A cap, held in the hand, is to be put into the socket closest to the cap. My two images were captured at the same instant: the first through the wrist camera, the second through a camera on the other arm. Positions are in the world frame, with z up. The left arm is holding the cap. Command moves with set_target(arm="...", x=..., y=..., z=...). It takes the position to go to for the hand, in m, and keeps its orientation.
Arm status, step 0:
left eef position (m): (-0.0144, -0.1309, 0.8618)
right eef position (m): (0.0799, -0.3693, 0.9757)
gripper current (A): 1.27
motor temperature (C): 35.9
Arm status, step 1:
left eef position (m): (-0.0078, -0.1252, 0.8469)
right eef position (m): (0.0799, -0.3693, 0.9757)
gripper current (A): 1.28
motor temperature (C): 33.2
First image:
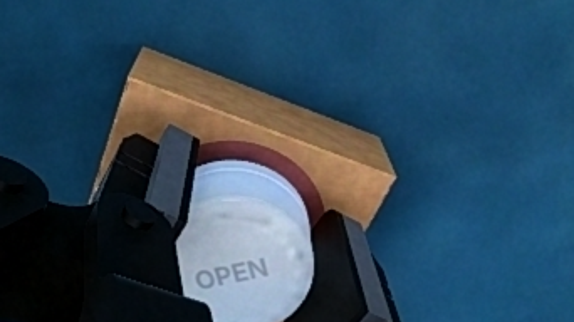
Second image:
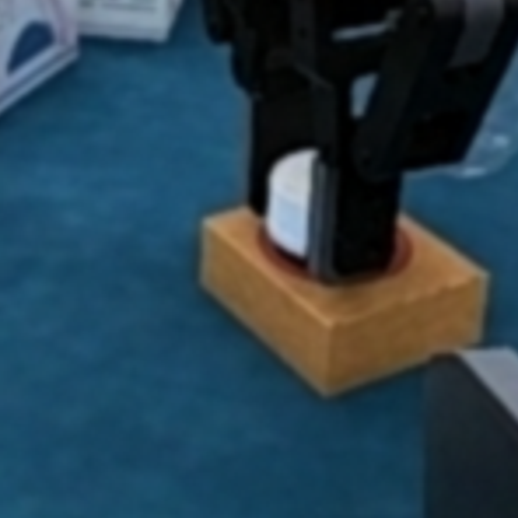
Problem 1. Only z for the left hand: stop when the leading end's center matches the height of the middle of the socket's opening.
set_target(arm="left", x=-0.0078, y=-0.1252, z=0.8409)
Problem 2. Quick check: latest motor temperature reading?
33.2 C
